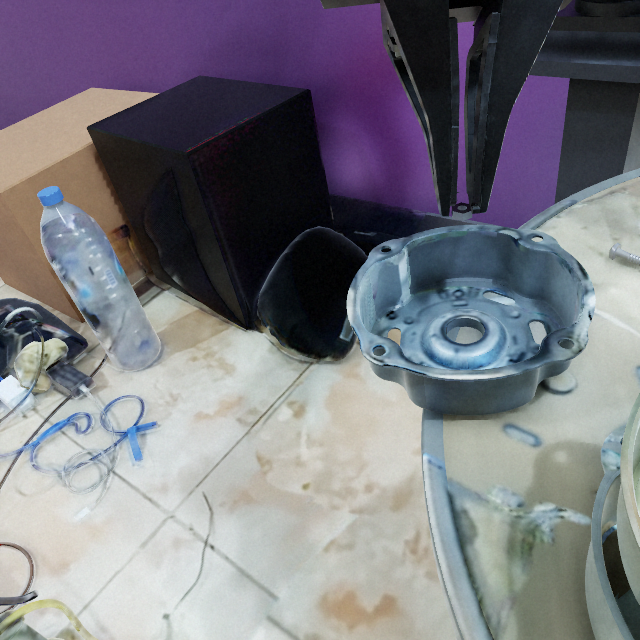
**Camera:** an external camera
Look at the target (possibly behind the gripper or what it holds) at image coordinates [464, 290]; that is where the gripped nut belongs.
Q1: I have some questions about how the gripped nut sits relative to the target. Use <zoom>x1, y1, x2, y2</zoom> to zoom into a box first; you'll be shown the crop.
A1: <zoom>280, 80, 640, 440</zoom>
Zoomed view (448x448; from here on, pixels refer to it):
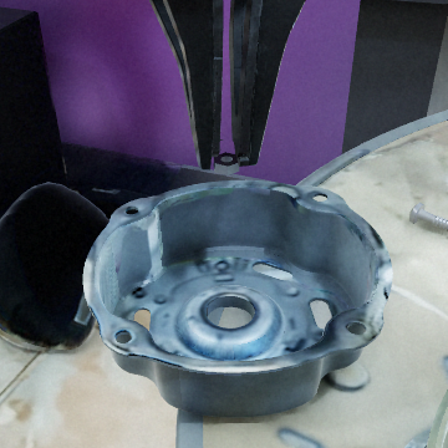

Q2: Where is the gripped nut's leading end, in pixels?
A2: [226, 168]

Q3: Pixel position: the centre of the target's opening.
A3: [229, 261]

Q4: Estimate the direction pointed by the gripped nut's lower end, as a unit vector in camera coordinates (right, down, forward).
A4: [0.11, 0.75, 0.65]

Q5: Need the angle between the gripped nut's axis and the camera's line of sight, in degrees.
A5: 59

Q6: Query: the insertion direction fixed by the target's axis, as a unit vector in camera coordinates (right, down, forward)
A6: [0.17, 0.74, 0.65]

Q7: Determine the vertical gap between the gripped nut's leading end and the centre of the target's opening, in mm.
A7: 16.2

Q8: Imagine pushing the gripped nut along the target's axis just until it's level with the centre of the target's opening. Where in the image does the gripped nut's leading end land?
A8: [226, 210]

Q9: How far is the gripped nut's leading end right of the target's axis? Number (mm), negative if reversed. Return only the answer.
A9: -1.1

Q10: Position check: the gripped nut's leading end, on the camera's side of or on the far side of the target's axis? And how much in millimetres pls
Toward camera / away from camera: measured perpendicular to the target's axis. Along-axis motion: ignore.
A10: 26.5 mm to the far side

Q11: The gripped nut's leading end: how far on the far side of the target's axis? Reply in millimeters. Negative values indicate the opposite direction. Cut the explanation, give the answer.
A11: 26.5
